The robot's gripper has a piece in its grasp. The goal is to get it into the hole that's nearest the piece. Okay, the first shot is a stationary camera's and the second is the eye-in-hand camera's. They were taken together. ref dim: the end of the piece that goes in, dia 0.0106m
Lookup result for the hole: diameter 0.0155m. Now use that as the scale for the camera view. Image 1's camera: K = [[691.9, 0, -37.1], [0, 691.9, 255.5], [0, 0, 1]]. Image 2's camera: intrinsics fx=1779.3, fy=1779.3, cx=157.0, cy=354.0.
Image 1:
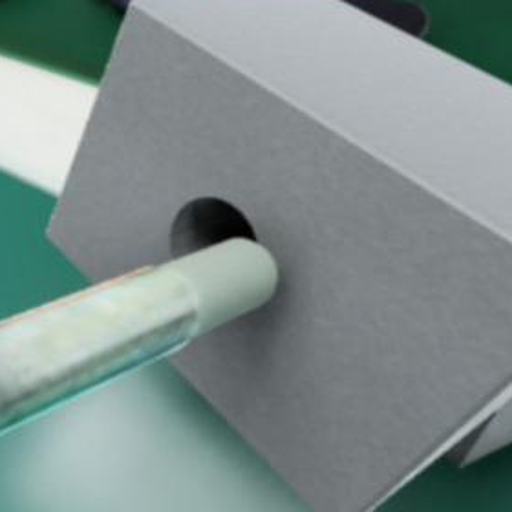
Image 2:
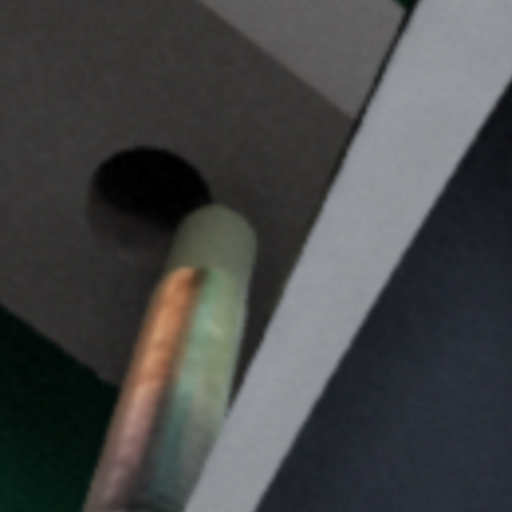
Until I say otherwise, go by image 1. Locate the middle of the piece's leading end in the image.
(249, 270)
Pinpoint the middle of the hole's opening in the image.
(211, 248)
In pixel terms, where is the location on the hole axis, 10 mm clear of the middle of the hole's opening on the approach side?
(167, 263)
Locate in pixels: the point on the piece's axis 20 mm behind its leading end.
(150, 312)
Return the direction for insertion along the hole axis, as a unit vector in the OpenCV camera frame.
[0.82, -0.22, 0.53]
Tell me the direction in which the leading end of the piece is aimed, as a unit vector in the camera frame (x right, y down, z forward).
[0.82, -0.25, 0.52]
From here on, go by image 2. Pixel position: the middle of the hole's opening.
(148, 208)
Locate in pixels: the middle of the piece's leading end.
(216, 238)
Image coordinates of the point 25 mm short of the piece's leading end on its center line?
(189, 340)
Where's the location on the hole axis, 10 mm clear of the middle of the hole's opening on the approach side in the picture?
(135, 242)
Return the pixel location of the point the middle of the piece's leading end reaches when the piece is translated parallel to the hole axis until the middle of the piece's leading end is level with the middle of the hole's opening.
(220, 226)
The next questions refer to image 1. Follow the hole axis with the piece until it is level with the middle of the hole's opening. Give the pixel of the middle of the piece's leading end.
(265, 264)
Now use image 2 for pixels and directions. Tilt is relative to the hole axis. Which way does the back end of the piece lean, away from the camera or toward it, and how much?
Away from the camera, 2 degrees.
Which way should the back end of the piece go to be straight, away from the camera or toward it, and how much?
Toward the camera, 2 degrees.
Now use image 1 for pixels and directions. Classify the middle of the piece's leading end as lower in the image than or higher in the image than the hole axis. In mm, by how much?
5 mm lower
